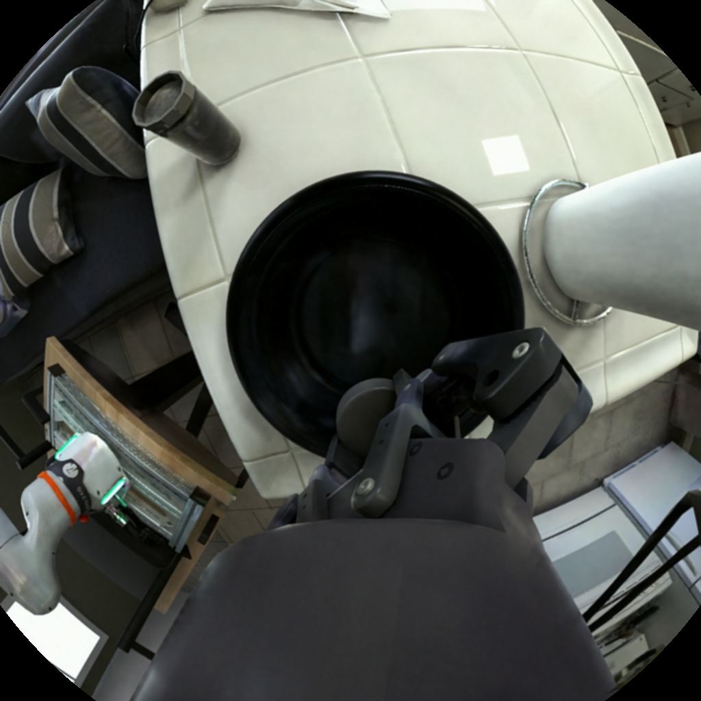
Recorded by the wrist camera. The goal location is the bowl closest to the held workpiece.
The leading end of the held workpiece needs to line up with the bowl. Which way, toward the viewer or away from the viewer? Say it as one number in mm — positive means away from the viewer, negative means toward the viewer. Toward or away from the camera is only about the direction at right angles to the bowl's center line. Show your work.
Leading end at [376, 415], bowl at [381, 334]
Gap along the axis ≈ 8.0 mm
Pushed straight in, it lands at [376, 409]
Its miss has a component of 73.7 px away from the viewer
Scale that way ≈ 1.68 px/mm
Offset = 73.7 / 1.68 = 43.9 mm
Answer: -43.9
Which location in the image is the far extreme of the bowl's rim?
[394, 453]
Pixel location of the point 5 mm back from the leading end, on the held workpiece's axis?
[378, 419]
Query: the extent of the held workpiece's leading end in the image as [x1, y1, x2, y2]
[336, 377, 415, 447]
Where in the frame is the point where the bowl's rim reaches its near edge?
[361, 192]
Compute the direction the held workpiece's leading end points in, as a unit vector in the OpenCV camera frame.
[-0.06, -0.27, 0.96]
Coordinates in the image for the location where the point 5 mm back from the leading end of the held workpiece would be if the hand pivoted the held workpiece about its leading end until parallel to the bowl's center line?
[377, 419]
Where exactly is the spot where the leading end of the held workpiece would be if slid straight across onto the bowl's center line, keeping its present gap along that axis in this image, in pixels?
[382, 337]
